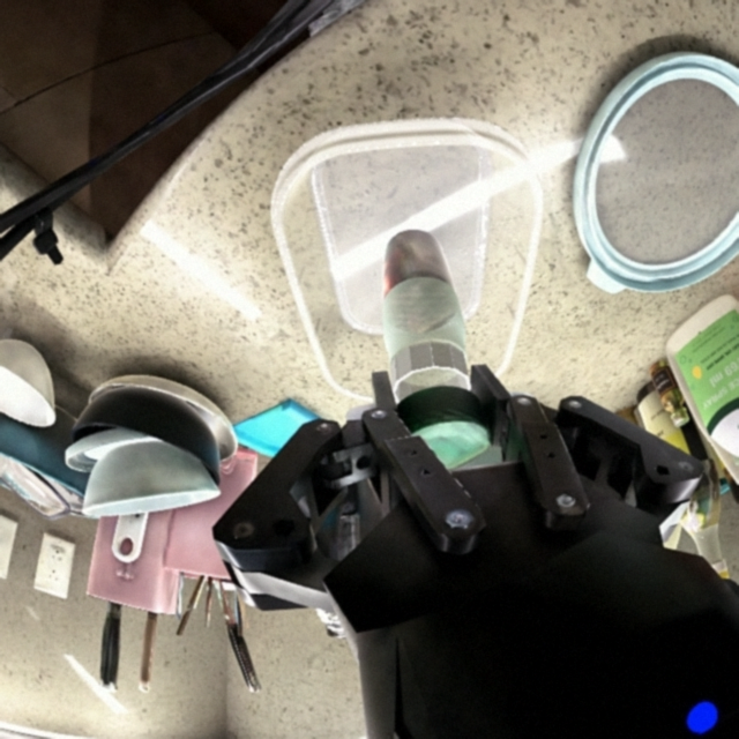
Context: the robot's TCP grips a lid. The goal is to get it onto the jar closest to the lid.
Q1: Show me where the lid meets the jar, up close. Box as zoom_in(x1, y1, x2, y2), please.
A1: zoom_in(370, 310, 530, 470)
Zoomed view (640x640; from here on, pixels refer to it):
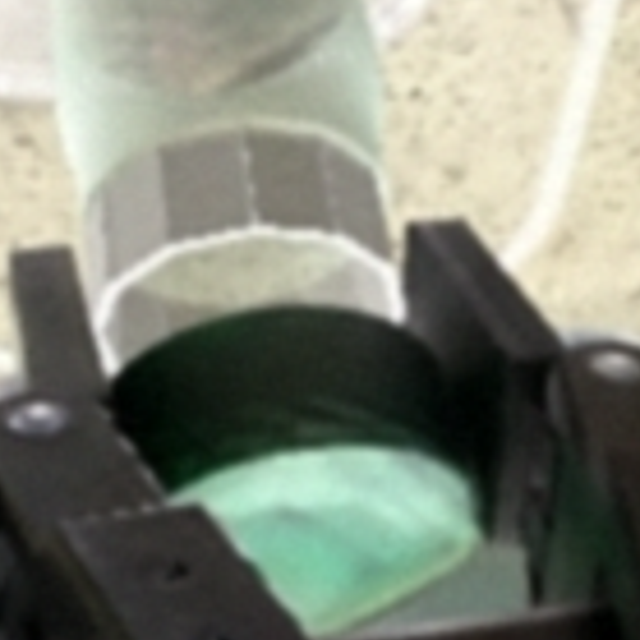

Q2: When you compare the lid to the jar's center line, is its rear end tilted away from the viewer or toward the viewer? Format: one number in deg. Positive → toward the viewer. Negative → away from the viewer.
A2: 6

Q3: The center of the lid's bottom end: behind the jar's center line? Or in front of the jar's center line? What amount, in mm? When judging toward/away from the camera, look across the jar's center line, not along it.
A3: Behind, 0.3 mm

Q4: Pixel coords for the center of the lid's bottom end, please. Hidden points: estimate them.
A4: [264, 428]

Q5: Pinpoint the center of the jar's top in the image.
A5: [248, 324]

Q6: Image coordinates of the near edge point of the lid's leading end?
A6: [246, 305]

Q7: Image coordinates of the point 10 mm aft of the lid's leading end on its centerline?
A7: [280, 503]

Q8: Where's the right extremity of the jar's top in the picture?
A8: [404, 303]

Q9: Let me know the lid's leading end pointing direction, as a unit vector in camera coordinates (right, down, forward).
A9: [-0.07, -0.72, 0.69]

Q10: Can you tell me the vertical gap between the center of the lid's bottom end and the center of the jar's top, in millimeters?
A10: 13.5 mm

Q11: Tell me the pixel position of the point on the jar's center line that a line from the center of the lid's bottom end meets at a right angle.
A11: [261, 426]

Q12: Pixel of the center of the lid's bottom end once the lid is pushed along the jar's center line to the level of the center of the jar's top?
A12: [251, 325]
